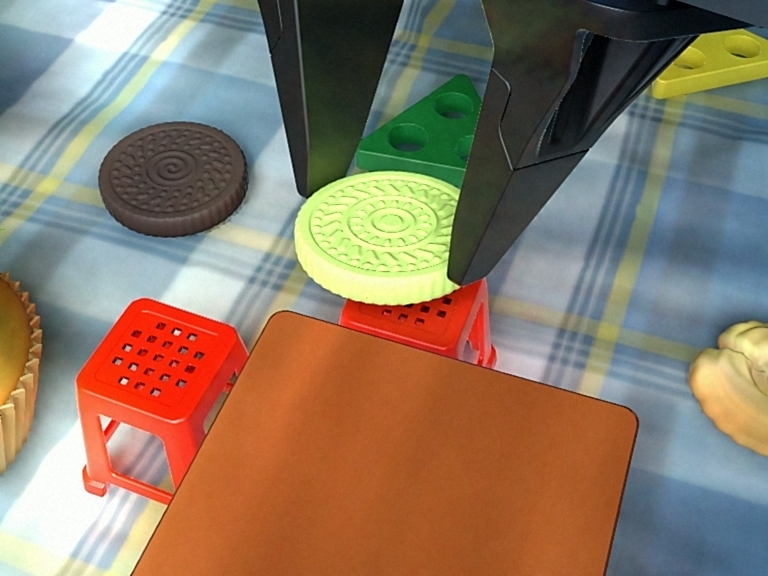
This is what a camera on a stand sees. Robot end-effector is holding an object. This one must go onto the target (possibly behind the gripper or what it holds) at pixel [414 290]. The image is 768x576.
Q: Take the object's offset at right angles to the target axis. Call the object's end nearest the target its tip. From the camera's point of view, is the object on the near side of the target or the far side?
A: The far side.

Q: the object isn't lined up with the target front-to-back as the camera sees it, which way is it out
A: back, away from the camera

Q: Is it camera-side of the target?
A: No.

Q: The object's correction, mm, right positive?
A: 5.9 mm

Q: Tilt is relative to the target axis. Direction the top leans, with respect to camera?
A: Away from the camera.

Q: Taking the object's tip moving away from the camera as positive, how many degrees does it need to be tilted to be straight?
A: 12°

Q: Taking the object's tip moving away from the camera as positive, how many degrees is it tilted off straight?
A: -12°
